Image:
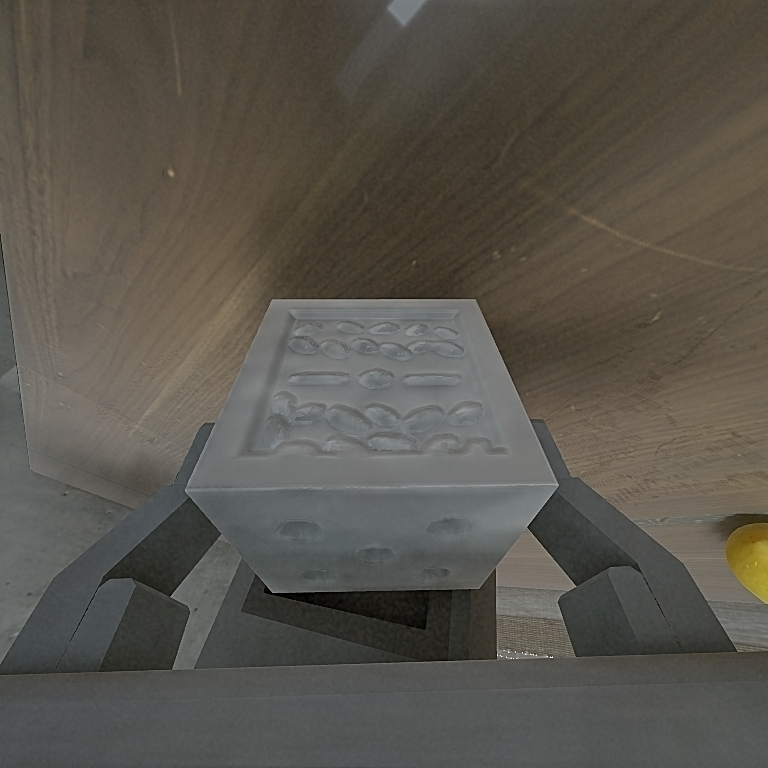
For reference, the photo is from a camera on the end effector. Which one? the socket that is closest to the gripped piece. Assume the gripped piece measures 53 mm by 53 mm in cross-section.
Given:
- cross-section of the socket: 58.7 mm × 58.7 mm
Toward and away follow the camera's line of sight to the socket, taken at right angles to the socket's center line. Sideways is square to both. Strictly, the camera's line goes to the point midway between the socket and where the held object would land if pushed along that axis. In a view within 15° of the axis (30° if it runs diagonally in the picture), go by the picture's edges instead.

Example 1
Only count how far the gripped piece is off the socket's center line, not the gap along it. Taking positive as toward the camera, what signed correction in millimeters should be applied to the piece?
-11.3 mm
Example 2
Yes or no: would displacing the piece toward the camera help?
No
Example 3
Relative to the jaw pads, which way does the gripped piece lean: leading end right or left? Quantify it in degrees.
right, 0.1°
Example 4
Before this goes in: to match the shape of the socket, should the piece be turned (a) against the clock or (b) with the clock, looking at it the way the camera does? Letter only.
b
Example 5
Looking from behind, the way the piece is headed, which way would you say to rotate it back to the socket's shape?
Clockwise.
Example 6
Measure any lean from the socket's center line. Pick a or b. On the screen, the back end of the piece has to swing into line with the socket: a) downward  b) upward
a
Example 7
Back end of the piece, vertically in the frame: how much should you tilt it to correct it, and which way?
17.5°, down
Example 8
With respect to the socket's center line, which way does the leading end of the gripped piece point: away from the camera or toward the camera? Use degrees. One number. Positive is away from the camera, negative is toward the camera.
15.5
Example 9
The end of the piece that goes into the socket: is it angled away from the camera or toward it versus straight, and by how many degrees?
Away from the camera, 15.5°
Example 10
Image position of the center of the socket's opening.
(358, 512)
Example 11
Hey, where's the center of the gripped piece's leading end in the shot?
(376, 493)
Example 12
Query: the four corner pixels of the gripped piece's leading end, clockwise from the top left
(304, 427), (446, 426), (479, 589), (271, 593)
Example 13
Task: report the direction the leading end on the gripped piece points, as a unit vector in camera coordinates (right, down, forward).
[-0.01, 0.72, 0.69]
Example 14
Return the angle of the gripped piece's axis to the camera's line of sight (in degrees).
27.2°
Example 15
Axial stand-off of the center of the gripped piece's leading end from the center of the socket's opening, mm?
15.4 mm
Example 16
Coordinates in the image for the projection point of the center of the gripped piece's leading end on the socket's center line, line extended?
(337, 494)
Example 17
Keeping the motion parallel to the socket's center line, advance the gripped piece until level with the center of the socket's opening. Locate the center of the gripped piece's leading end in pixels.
(394, 512)
